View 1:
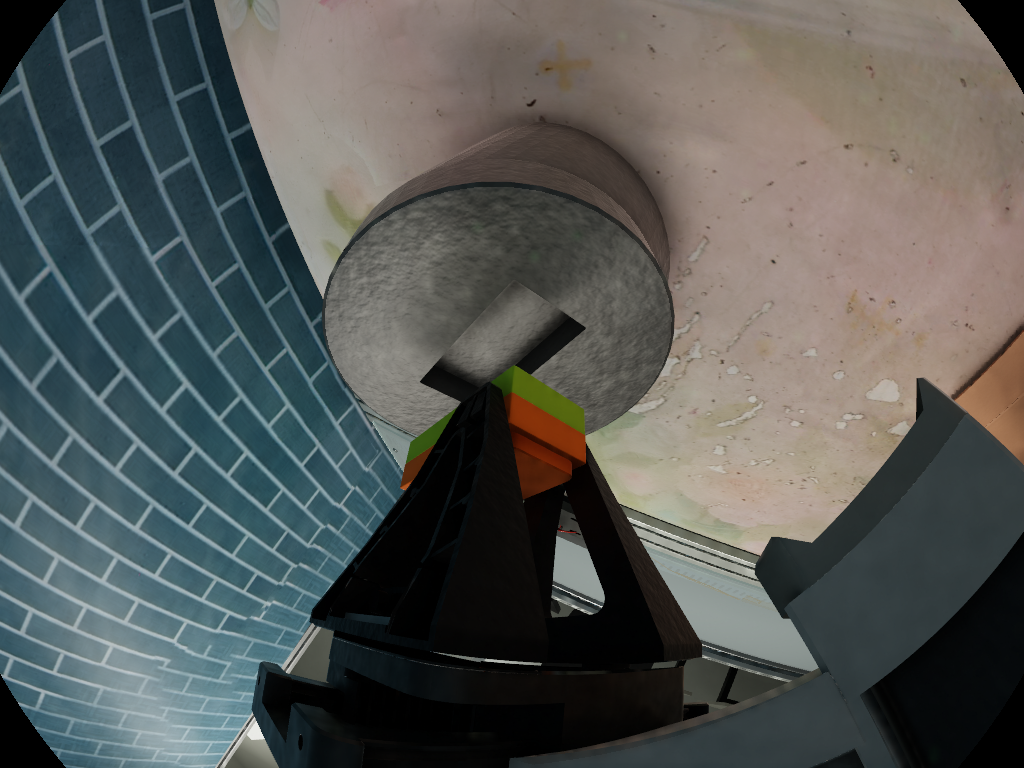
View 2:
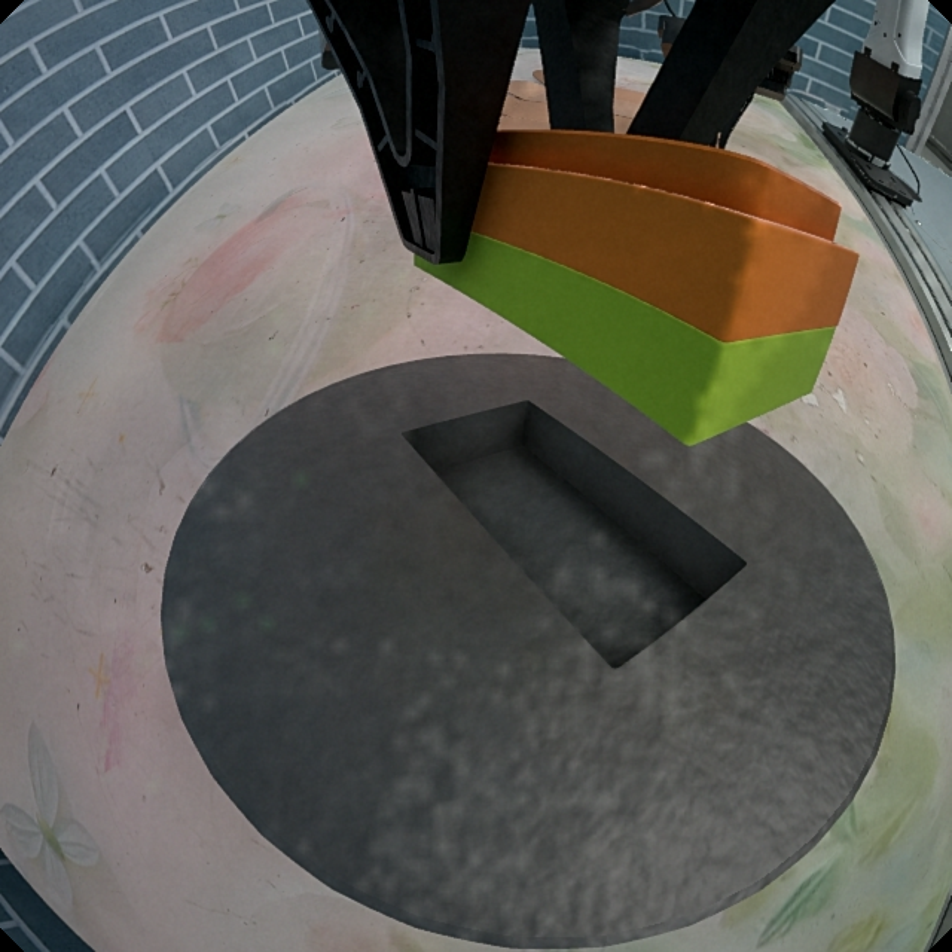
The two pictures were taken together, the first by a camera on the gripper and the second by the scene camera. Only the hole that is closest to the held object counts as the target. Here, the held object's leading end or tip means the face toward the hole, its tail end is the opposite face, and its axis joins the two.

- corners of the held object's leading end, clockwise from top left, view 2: (412, 265), (545, 254), (812, 392), (687, 448)
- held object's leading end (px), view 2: (588, 307)
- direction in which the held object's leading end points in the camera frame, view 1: [0.07, -0.76, 0.64]
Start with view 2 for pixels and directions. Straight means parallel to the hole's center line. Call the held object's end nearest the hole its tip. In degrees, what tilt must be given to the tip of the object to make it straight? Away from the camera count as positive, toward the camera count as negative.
-4°
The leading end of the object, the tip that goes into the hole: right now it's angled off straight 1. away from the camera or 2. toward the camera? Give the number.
1
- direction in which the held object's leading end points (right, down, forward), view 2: [-0.04, 0.76, 0.65]
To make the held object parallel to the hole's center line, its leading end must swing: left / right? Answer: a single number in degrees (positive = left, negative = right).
-1
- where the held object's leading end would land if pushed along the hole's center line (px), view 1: (492, 356)
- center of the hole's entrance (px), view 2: (559, 491)
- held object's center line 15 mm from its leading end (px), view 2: (602, 209)
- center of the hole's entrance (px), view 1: (496, 356)
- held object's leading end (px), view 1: (489, 428)
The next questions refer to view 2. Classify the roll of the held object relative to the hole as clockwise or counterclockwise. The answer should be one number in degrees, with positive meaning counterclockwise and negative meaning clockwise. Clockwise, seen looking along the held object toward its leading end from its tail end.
-2
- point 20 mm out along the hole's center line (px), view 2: (576, 398)
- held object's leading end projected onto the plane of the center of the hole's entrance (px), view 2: (556, 497)
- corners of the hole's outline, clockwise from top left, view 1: (513, 279), (586, 328), (484, 412), (419, 382)
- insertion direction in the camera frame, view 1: [0.00, -0.75, 0.66]
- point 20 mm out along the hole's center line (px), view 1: (495, 393)
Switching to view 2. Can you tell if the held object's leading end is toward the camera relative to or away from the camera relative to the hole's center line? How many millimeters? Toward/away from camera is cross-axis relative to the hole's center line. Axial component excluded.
toward, 2 mm
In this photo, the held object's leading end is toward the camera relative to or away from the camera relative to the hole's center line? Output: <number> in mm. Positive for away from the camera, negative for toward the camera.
-2
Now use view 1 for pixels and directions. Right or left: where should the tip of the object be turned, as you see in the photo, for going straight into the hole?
left
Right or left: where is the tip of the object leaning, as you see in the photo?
right
